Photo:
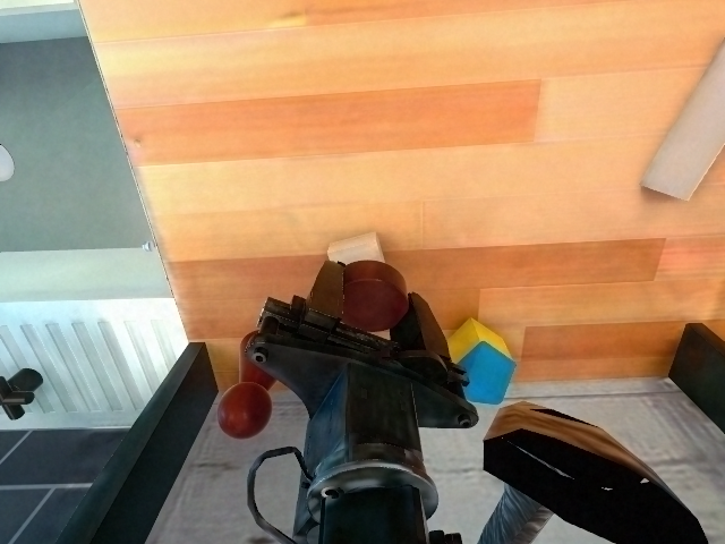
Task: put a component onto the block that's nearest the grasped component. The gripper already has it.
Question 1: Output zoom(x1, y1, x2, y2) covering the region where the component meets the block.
zoom(300, 210, 440, 350)
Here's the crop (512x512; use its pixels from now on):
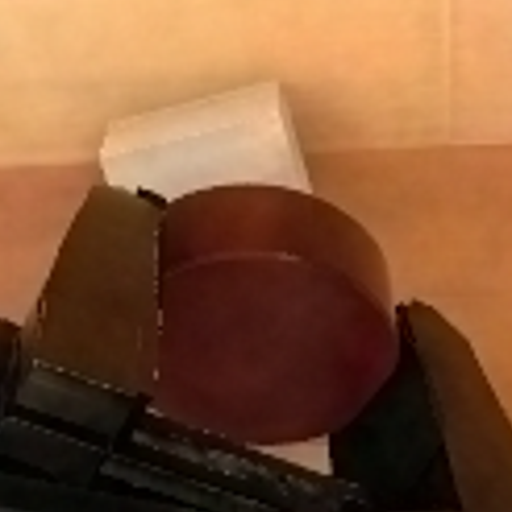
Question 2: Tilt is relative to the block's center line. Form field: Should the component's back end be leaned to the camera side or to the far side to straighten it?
The back end should be leaned 16° to the camera side.
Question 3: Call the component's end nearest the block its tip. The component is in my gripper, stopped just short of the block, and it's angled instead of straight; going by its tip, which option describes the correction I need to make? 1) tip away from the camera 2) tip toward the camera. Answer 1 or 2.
1
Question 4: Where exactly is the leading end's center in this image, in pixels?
(255, 281)
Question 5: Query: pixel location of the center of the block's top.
(214, 216)
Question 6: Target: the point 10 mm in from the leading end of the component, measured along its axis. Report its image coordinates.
(251, 330)
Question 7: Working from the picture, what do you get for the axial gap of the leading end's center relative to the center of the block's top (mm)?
18
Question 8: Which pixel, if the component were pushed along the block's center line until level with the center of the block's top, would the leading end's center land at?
(256, 227)
